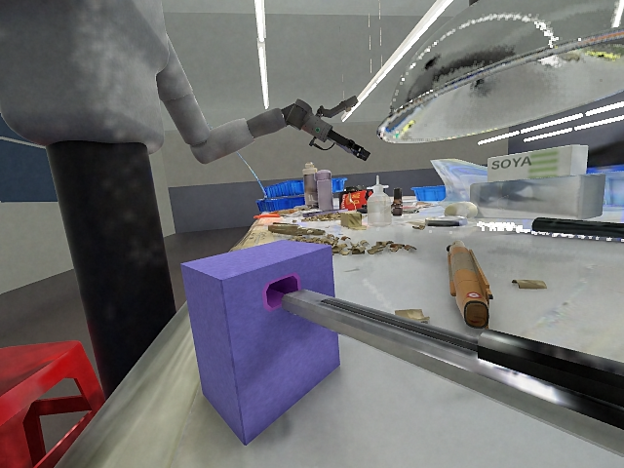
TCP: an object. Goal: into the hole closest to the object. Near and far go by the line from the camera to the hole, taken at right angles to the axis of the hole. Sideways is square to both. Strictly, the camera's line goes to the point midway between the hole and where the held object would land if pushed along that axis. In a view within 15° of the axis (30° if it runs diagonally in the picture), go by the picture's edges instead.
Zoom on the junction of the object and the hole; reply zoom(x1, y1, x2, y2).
zoom(230, 240, 400, 410)
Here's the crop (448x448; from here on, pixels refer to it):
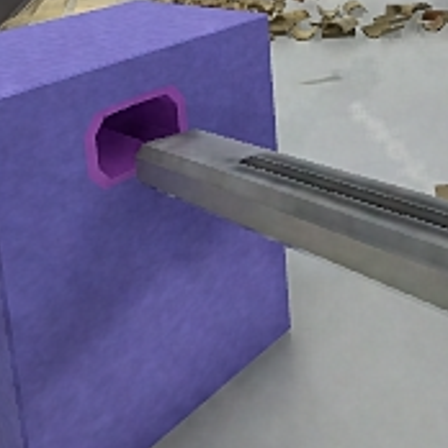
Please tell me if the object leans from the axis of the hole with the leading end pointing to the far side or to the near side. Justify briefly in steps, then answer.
If it were straight, the object would be seen about 45° from end-on
It's seen about 39° from end-on
Its tail end leans 45 - 39 = 6° to the near side, so its leading end points to the far side
Answer: Far side
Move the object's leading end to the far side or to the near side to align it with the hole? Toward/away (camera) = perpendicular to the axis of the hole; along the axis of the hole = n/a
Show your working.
Leading end at [171, 156], hole at [139, 134]
Gap along the axis ≈ 5.5 mm
Pushed straight in, it lands at [141, 146]
Its miss has a component of 6.1 px to the far side
Scale that way ≈ 6.04 px/mm
Offset = 6.1 / 6.04 = 1.0 mm
Answer: Near side
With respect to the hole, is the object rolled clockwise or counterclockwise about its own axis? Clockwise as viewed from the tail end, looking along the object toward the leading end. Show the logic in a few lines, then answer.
Across its leading end, its midline runs from [169, 135] to [172, 177]
Matched to the hole, that would run from [168, 136] to [174, 176]
So it's rolled about 5° clockwise
Answer: Clockwise
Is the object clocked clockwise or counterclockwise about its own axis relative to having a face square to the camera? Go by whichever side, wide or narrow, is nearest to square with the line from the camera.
Counterclockwise
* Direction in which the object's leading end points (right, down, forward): [-0.64, -0.01, 0.77]
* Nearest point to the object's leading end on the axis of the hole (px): [169, 144]
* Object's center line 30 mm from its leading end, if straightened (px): [401, 238]
